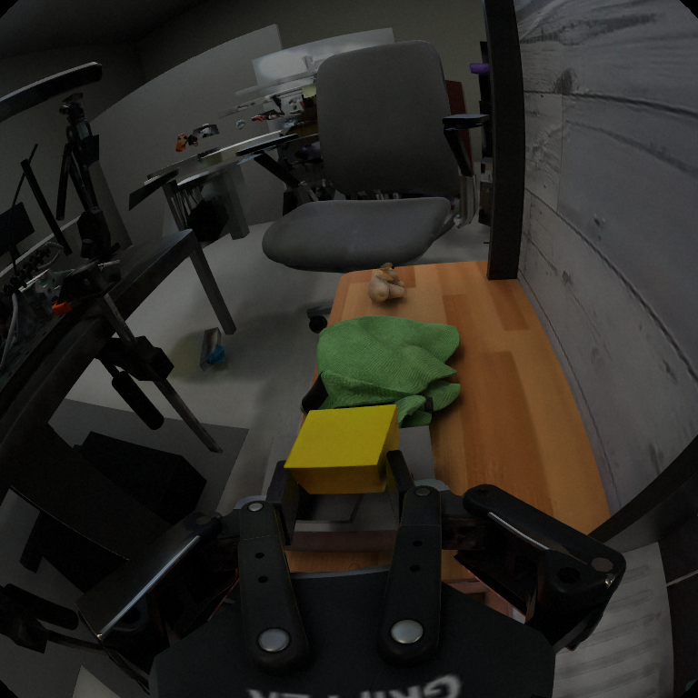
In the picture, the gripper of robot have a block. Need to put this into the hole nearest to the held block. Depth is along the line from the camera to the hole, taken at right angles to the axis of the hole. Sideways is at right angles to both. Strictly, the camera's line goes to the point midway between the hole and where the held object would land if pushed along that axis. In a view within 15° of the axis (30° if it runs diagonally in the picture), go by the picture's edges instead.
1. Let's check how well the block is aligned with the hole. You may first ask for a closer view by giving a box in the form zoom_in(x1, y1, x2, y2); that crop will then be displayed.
zoom_in(170, 330, 450, 610)
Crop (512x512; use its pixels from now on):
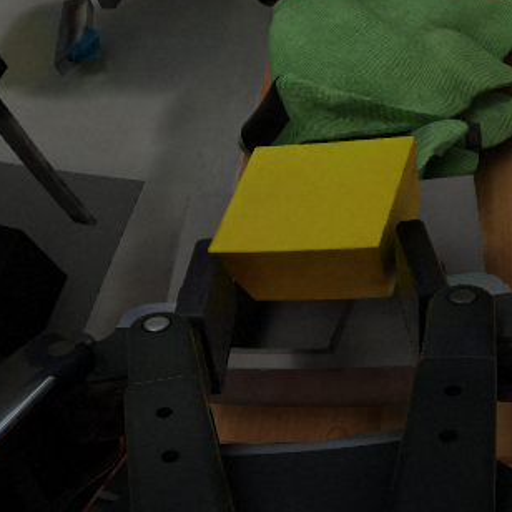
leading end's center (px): (338, 254)
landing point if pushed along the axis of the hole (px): (350, 284)
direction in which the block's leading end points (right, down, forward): [0.17, 0.63, 0.75]
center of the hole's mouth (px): (281, 306)
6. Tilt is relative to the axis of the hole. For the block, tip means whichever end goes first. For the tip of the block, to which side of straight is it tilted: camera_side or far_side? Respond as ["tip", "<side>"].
["tip", "far_side"]
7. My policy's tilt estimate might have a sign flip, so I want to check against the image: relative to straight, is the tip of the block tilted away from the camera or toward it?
The tip is tilted away from the camera.
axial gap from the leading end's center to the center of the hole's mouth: 21.4 mm
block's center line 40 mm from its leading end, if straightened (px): (307, 174)
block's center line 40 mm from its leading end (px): (311, 197)
